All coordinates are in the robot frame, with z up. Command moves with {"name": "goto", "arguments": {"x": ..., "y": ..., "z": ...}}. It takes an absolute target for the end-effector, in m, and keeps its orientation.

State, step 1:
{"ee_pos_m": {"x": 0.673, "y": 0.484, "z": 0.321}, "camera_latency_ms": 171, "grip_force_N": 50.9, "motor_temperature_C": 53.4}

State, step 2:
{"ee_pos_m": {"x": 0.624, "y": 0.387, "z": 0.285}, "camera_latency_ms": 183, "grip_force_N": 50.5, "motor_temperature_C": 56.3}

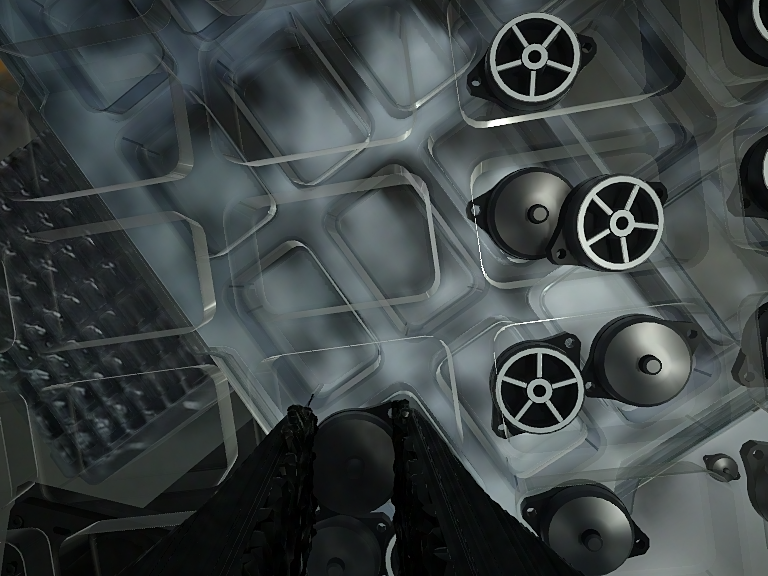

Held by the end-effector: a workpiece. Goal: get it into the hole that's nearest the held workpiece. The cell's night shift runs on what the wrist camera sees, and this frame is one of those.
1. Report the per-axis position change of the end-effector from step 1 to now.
{"x": -0.049, "y": -0.097, "z": -0.036}
